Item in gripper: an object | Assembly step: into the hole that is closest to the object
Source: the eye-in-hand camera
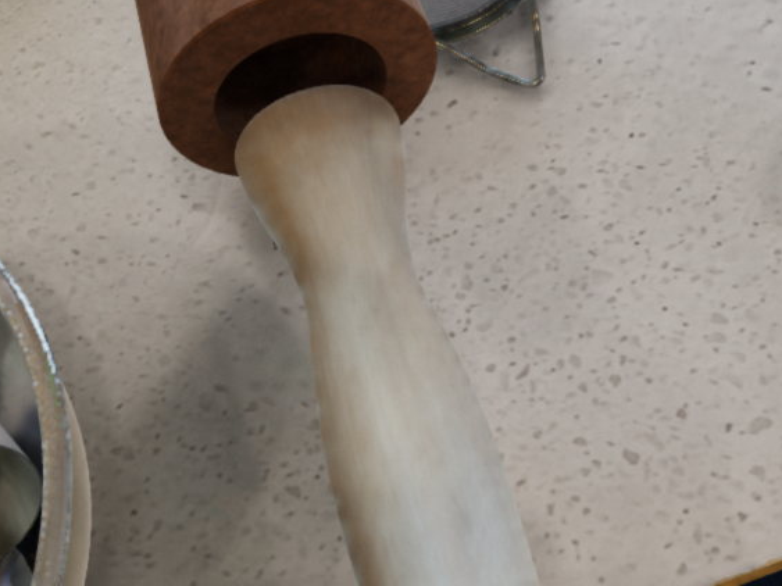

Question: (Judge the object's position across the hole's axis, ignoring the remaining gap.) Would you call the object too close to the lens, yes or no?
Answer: No
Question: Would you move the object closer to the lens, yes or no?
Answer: Yes
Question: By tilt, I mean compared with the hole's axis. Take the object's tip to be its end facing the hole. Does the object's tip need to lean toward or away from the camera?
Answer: It needs to lean toward the camera.
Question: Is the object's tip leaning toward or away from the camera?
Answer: It's leaning away from the camera.
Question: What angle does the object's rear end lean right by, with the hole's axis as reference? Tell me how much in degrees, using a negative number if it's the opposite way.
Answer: 0
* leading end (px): (315, 138)
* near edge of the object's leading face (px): (298, 85)
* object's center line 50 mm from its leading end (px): (361, 295)
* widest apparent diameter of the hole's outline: 178 px
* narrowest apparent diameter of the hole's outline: 110 px
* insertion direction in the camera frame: [-0.26, -0.86, 0.44]
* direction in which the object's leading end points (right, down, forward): [-0.24, -0.83, 0.50]
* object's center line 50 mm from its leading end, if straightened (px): (364, 300)
